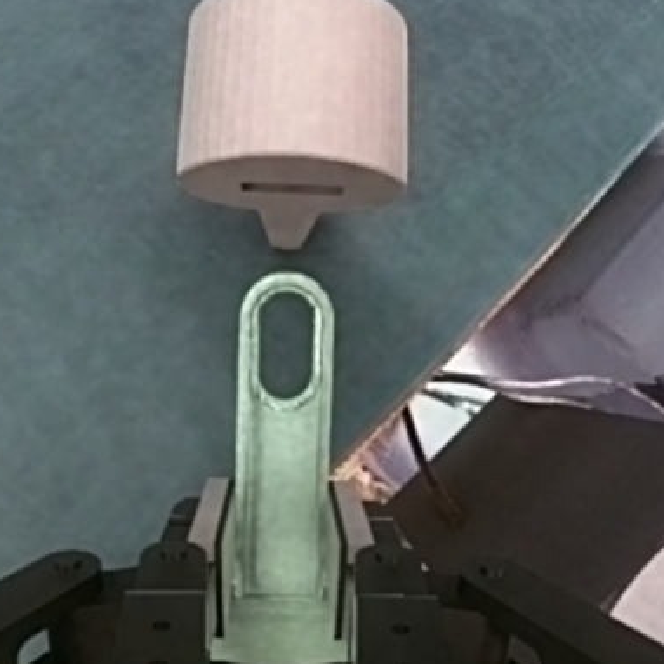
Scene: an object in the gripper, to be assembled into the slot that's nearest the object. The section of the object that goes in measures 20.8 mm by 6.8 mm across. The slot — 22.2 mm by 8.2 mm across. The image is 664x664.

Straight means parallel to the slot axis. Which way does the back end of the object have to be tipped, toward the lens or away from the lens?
Toward the lens
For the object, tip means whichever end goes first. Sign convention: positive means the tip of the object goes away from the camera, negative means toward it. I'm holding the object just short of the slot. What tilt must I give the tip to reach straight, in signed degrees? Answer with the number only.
10
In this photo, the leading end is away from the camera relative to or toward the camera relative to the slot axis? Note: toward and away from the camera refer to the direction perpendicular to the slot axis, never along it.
Away
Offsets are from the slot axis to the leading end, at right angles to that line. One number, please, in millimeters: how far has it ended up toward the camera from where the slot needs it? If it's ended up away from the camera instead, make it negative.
-6 mm
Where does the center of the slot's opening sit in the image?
(291, 188)
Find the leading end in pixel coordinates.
(288, 272)
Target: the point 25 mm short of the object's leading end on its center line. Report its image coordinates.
(284, 384)
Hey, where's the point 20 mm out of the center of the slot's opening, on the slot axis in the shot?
(287, 281)
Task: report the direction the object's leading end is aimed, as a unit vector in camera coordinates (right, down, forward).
[0.03, -0.98, -0.22]
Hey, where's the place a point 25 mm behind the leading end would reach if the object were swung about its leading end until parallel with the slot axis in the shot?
(283, 386)
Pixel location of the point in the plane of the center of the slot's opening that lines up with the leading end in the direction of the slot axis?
(291, 195)
